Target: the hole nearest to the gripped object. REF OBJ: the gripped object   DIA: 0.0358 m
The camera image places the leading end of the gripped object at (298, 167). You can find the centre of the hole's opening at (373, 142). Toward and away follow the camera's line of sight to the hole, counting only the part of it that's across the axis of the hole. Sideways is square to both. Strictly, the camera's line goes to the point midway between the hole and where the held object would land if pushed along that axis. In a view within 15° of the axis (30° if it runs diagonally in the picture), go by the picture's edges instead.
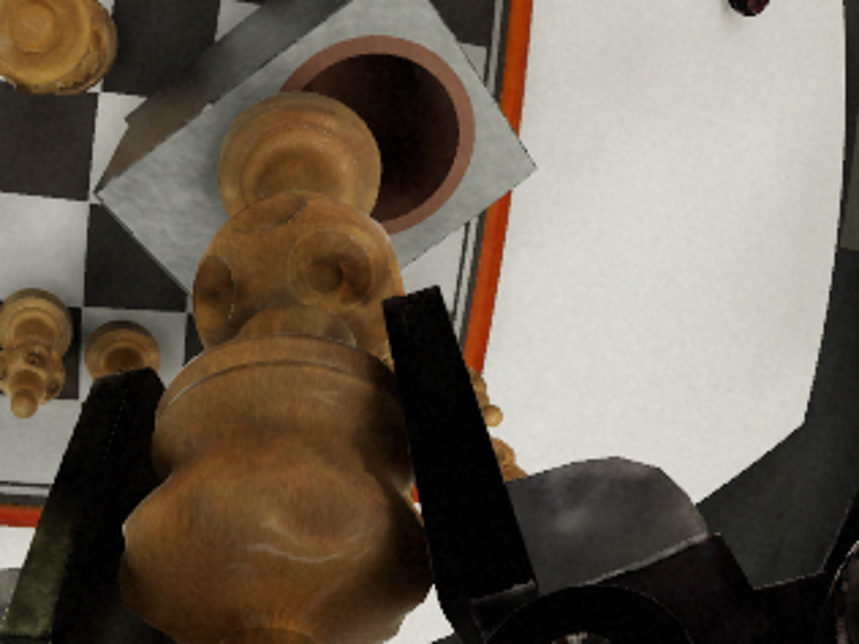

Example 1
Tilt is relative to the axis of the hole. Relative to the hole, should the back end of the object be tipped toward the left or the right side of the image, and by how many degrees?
Toward the right side, 5 degrees
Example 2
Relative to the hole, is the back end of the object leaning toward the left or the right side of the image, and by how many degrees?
Toward the left side, 5 degrees
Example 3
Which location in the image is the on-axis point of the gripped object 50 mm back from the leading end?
(301, 292)
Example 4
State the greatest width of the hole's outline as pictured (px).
180 px
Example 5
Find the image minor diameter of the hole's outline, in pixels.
166 px
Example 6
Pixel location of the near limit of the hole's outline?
(341, 60)
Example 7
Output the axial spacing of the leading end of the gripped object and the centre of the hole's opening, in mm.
2.5 mm
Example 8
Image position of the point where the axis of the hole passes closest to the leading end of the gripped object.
(375, 146)
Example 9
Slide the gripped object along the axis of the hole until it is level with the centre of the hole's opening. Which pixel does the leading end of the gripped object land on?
(297, 163)
